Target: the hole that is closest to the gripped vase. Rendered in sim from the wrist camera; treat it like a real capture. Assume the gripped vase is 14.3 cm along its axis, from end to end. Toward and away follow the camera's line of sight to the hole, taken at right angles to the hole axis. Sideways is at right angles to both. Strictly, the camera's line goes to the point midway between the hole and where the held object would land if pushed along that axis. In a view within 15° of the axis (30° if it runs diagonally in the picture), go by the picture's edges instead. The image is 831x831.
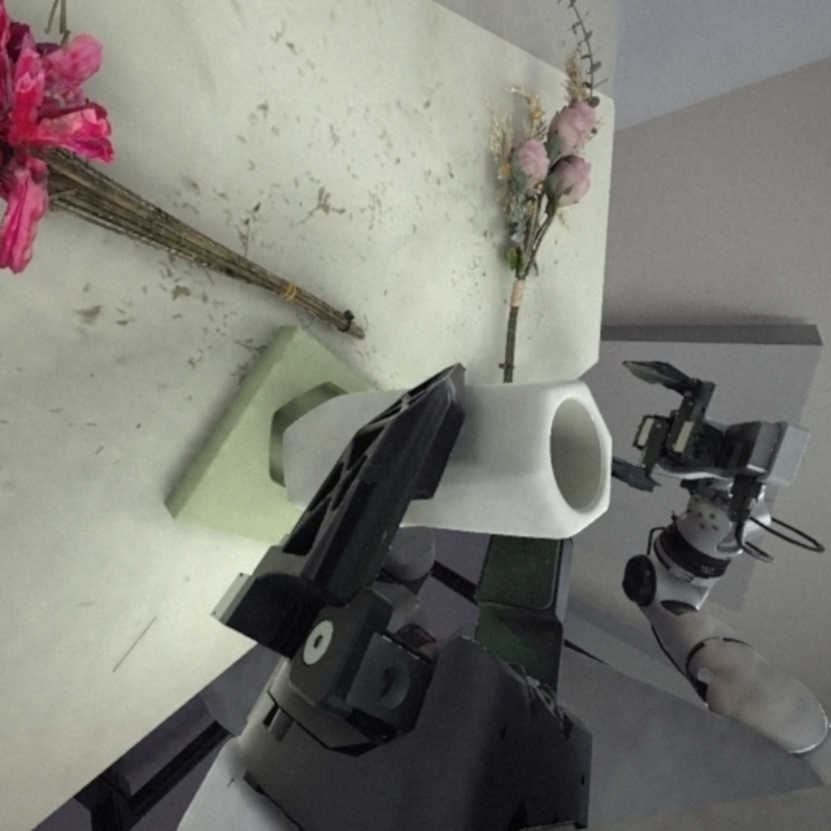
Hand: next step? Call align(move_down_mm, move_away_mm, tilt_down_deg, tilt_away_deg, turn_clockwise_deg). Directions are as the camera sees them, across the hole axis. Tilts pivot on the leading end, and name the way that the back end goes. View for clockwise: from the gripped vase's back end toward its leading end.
align(-6.0, -2.8, 12, 14, 0)
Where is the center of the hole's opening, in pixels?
[324, 441]
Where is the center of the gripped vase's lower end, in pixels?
[341, 460]
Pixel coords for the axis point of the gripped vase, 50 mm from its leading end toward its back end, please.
[388, 458]
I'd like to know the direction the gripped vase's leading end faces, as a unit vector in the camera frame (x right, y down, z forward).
[-0.62, 0.11, 0.77]
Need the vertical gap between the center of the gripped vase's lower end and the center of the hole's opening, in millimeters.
19.8 mm
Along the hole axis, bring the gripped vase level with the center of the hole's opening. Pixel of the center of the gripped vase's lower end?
[323, 451]
